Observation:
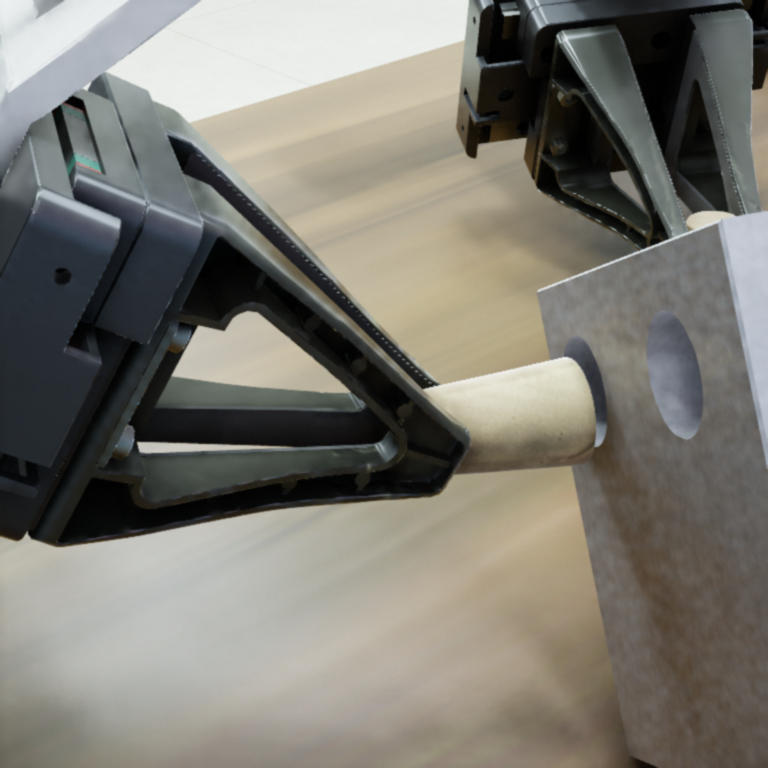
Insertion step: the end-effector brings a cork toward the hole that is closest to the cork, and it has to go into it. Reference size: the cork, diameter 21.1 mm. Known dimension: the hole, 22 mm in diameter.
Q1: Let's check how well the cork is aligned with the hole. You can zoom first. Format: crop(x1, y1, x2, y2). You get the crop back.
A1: crop(440, 250, 710, 520)
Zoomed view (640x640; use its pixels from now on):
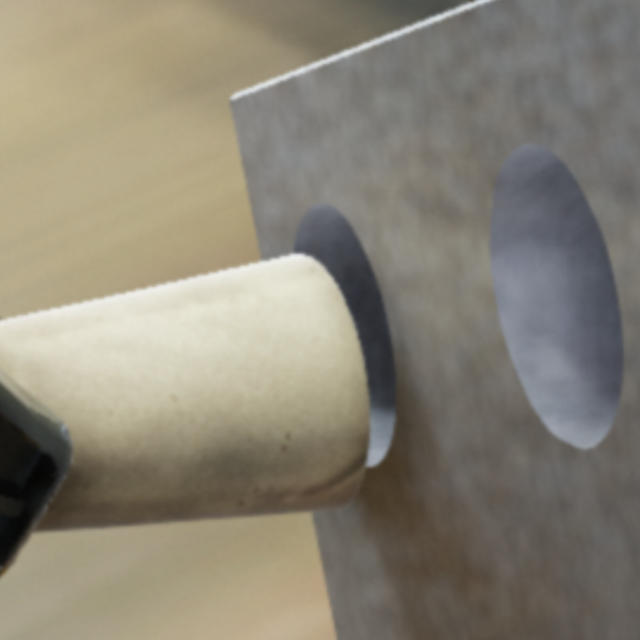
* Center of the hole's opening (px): [342, 335]
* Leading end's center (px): [318, 381]
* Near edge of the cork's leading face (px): [368, 372]
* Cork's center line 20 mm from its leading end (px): [88, 416]
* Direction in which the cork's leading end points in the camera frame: [0.95, -0.14, 0.27]
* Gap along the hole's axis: 4 mm
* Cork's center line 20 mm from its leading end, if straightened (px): [86, 428]
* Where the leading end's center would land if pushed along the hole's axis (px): [358, 373]
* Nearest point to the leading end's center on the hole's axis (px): [302, 343]

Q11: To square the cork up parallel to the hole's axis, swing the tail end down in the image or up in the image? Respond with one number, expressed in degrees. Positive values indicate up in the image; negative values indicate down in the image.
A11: -3

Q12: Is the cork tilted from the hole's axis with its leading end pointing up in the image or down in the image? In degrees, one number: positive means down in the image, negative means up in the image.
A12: +3

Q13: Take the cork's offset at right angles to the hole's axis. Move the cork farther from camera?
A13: Yes

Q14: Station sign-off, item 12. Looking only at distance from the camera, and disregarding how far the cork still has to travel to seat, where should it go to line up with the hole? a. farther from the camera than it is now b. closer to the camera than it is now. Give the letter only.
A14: a

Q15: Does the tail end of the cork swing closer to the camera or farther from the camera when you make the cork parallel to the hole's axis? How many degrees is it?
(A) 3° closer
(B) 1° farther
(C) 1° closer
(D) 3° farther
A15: D
